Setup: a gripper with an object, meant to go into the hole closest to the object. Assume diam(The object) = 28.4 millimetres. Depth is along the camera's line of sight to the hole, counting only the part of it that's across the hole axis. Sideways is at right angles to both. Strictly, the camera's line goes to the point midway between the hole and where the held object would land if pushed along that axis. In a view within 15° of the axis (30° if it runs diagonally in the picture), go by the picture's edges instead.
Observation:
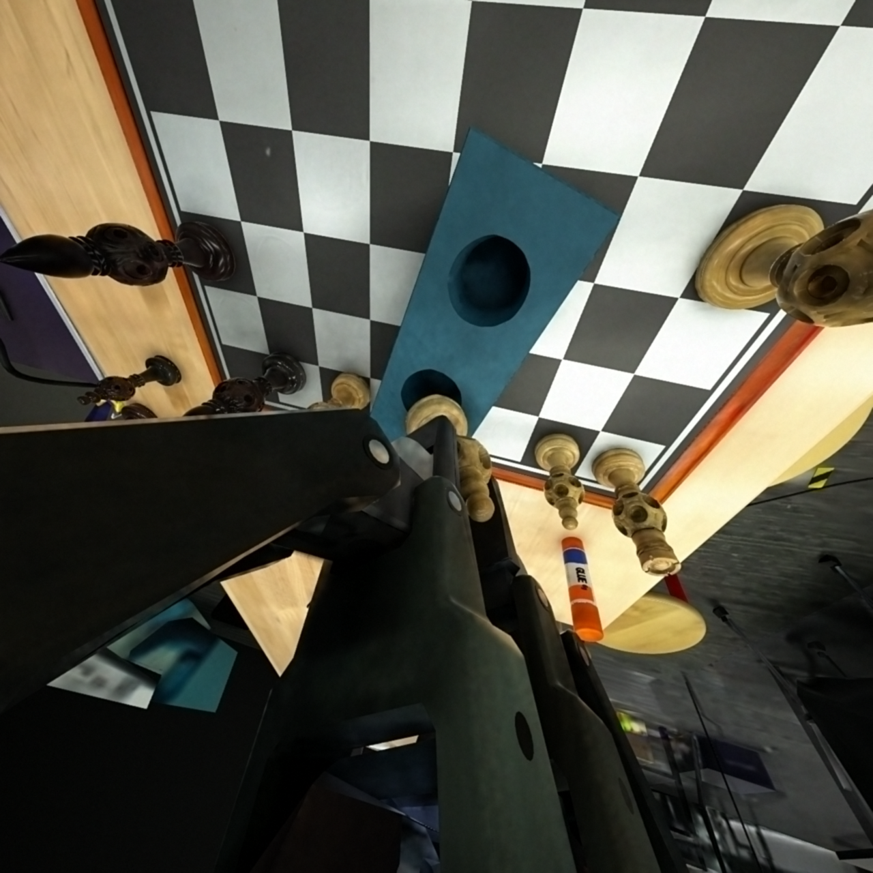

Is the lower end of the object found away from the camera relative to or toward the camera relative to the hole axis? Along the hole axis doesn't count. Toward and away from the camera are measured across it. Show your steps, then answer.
Leading end at x=434, y=424, hole at x=430, y=399
Gap along the axis ≈ 7.6 mm
Pushed straight in, it lands at x=438, y=416
Its miss has a component of 11.6 px away from the camera
Scale that way ≈ 1.77 px/mm
Offset = 11.6 / 1.77 = 6.6 mm
Answer: away
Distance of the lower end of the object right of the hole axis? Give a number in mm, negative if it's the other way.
6.9
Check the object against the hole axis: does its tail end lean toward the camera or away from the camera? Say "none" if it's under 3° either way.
toward
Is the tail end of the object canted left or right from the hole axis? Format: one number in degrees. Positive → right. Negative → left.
16
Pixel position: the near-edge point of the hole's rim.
x=443, y=372
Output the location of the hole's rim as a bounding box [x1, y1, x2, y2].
[400, 369, 461, 425]
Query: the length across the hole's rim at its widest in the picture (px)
62 px
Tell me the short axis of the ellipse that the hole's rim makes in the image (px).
54 px
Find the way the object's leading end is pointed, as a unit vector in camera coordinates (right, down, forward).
[-0.18, -0.37, 0.91]
